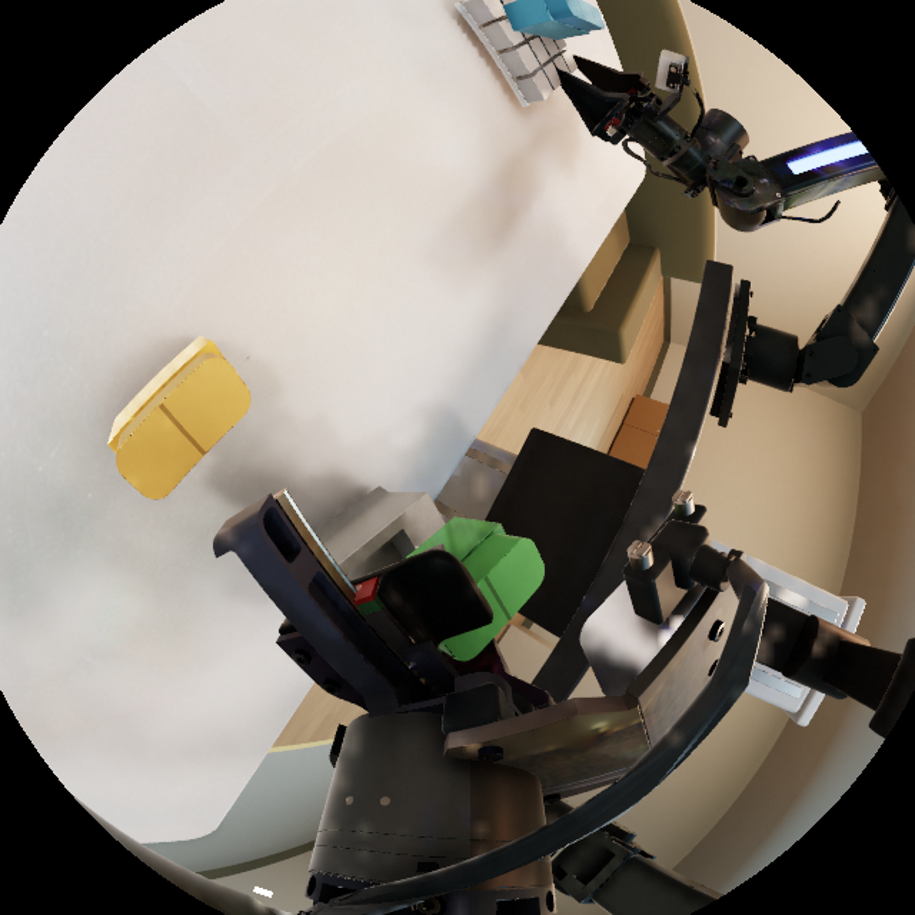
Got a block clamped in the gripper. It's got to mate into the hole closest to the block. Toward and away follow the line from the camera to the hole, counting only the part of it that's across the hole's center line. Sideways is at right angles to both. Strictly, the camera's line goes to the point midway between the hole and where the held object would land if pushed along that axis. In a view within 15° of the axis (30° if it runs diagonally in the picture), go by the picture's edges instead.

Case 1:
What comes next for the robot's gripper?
Swing the block's back end 4° toward the top of the picture and 3° to the far side, pivoting on its leading end. Move the block 15.5 mm toward the bottom of the picture and 12.0 mm to the near side. Then slide it straight in.
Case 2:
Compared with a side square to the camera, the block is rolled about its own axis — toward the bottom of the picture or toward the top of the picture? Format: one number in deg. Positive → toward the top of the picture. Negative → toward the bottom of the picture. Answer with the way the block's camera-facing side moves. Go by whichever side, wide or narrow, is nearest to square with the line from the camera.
29
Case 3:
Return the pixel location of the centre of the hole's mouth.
[378, 581]
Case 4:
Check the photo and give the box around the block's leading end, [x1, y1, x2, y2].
[369, 516, 477, 627]
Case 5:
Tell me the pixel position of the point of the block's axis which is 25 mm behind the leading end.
[454, 582]
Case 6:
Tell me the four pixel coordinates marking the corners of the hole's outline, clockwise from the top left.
[321, 595], [403, 528], [428, 568], [354, 635]
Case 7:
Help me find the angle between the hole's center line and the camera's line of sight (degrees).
29
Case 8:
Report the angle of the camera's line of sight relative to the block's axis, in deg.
34
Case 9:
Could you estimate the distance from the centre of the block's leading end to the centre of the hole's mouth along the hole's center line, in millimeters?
25.9
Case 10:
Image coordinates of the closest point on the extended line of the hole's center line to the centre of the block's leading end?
[400, 591]
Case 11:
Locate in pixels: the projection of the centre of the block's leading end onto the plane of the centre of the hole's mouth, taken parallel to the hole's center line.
[403, 564]
